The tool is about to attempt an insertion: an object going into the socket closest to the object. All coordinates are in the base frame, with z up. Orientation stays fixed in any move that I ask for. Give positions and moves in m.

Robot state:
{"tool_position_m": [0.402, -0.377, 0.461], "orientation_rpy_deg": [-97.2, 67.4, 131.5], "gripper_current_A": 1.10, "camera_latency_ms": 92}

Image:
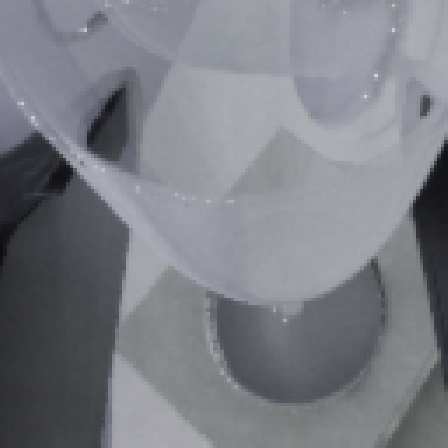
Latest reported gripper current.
1.10 A
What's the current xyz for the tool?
[0.402, -0.377, 0.461]
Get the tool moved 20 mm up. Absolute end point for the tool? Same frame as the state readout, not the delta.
[0.402, -0.377, 0.481]
